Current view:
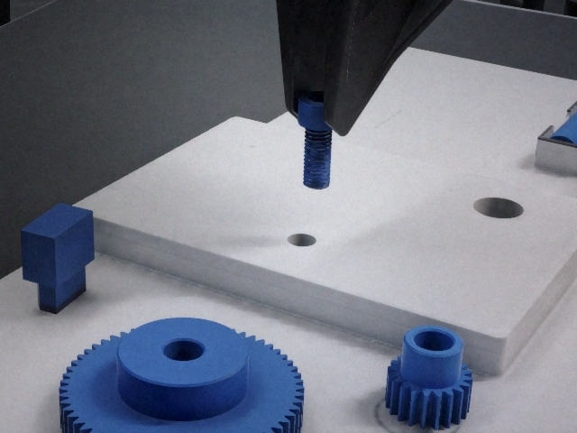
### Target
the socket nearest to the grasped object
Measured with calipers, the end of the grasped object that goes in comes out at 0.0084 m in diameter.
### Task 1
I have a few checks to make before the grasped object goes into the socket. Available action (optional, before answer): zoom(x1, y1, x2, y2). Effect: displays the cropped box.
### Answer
zoom(180, 70, 370, 260)
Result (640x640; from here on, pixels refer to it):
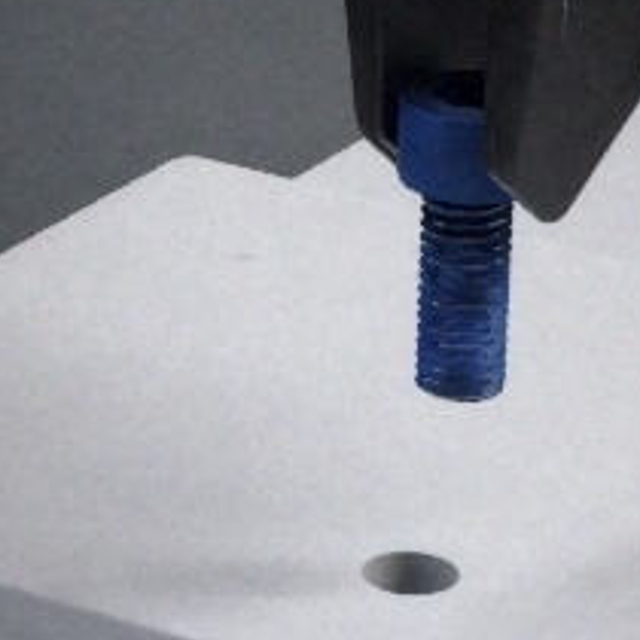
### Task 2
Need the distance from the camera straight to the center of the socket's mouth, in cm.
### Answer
38.6 cm
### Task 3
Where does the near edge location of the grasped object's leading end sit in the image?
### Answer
(458, 404)
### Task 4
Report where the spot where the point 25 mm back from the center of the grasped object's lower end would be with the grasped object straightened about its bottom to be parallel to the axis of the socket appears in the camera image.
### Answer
(475, 125)
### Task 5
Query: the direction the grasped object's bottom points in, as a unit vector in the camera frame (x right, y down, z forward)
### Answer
[-0.04, 0.90, 0.44]
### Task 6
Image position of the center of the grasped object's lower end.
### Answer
(459, 385)
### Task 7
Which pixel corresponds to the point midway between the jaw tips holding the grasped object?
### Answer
(459, 178)
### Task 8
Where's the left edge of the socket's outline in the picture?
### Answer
(361, 569)
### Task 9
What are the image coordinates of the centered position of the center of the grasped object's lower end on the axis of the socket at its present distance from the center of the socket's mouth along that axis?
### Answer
(420, 381)
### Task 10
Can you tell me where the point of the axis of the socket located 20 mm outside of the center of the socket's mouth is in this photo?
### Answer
(421, 374)
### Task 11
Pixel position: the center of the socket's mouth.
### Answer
(410, 572)
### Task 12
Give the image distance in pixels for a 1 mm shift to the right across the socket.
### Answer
10.8
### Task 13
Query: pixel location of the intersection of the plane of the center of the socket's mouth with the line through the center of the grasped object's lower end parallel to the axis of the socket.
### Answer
(448, 575)
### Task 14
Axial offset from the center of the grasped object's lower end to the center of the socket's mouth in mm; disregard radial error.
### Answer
19 mm
